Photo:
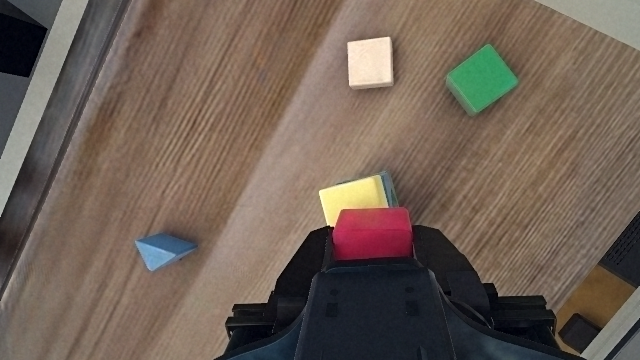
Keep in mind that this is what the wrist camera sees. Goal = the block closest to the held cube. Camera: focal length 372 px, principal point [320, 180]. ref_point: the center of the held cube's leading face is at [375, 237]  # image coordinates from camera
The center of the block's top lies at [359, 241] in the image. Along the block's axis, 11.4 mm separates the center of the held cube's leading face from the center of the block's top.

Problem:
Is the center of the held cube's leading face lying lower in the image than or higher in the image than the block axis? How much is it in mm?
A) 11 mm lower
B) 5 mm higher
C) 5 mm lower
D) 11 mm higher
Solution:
B
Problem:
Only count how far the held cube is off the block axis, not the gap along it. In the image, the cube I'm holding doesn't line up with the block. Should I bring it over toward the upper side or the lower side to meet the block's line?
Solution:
lower
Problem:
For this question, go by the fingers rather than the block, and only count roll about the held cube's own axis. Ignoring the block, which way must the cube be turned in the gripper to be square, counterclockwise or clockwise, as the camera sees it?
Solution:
It must be turned counterclockwise in the gripper.
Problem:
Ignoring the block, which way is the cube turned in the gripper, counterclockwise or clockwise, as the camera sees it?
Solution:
It's turned clockwise in the gripper.
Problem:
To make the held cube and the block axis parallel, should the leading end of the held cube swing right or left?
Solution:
Right
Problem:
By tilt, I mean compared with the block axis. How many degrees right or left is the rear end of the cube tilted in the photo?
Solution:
7° right.
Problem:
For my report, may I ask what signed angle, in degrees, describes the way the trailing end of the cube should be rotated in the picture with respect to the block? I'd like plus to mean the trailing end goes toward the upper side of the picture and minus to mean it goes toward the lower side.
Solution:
+10°
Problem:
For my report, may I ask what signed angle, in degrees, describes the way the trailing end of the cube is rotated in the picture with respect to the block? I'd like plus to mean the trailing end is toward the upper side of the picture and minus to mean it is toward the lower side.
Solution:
-10°
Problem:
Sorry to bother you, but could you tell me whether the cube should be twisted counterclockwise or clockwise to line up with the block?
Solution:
Counterclockwise
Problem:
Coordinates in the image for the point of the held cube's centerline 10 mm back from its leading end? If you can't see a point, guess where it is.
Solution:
[375, 246]
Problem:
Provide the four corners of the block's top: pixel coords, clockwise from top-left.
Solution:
[318, 190], [372, 176], [402, 295], [347, 303]
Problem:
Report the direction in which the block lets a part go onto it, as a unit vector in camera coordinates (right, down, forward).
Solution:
[0.27, -0.06, 0.96]
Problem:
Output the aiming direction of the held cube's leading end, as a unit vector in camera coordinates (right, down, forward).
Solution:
[0.15, -0.24, 0.96]
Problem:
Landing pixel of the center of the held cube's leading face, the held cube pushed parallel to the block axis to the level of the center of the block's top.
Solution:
[378, 232]
